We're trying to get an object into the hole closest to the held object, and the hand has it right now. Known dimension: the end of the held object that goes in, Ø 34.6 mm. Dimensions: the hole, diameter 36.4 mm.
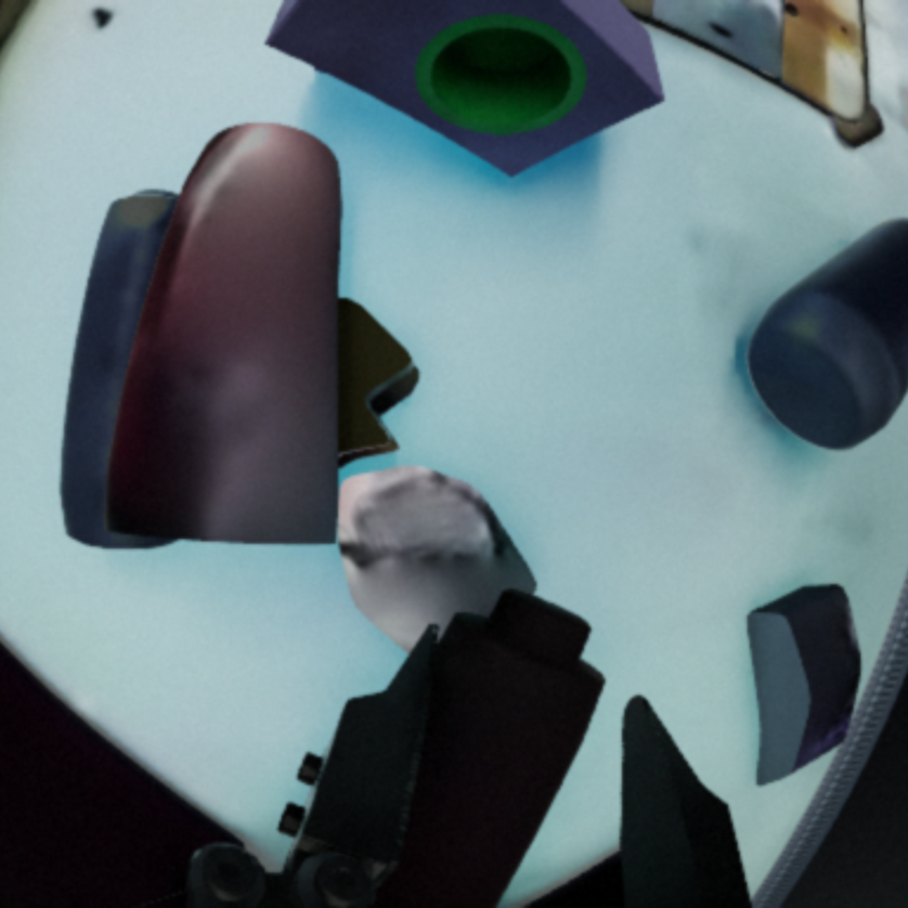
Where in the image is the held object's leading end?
[549, 605]
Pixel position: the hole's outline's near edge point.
[497, 27]
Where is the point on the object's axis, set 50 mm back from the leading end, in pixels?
[448, 814]
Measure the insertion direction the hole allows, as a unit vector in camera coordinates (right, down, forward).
[0.02, -0.98, 0.17]
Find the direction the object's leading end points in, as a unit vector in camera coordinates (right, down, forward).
[0.40, -0.91, 0.10]
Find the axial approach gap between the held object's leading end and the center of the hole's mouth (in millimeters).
127.3 mm
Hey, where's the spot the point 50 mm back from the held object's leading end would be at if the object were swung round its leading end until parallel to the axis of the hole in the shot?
[541, 837]
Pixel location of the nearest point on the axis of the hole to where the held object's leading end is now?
[490, 606]
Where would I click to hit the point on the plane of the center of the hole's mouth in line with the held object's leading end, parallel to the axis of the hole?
[543, 88]
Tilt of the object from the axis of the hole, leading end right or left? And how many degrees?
Right, 22.6°
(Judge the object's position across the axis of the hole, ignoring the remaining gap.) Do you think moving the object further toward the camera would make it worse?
No
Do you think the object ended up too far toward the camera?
No
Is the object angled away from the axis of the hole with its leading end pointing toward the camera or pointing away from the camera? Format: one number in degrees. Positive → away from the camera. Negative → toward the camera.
-2.6
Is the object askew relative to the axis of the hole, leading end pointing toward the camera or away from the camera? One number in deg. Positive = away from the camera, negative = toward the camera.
-2.6
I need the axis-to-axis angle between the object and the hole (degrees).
22.8°
